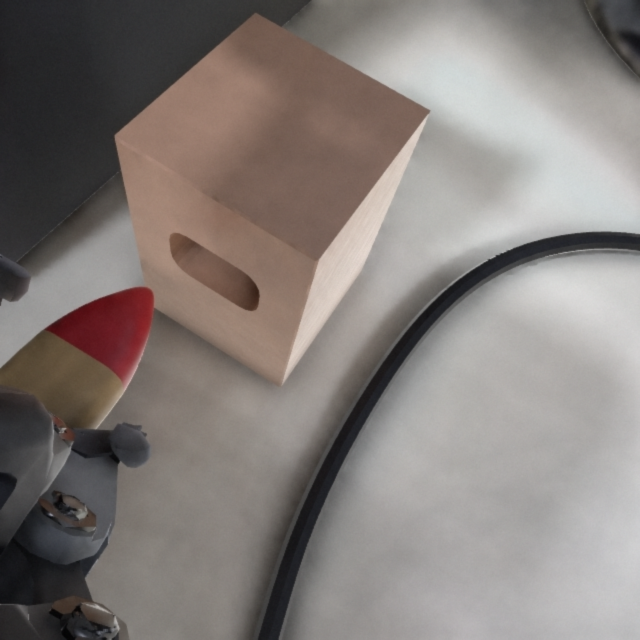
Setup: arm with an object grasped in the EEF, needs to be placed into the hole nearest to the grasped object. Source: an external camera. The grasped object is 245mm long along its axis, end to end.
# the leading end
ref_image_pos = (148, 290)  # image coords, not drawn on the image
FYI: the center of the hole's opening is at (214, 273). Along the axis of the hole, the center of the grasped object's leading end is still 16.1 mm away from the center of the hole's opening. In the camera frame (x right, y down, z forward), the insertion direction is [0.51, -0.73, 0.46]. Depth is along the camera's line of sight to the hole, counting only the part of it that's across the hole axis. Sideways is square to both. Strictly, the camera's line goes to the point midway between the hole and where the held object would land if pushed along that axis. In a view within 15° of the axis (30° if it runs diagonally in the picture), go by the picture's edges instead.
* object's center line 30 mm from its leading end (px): (68, 378)
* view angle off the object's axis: 65°
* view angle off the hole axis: 65°
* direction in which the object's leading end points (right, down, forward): [0.47, -0.70, 0.54]
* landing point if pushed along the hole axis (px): (186, 249)
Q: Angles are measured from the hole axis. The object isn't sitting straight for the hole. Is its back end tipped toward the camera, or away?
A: Toward
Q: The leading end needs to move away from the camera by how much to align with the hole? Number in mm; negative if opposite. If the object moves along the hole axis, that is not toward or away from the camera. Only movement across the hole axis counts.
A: 0.4
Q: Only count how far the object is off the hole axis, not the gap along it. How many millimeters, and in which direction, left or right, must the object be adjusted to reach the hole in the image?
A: 9.7 mm, right
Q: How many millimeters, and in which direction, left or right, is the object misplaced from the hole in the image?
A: 9.7 mm, left
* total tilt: 5°
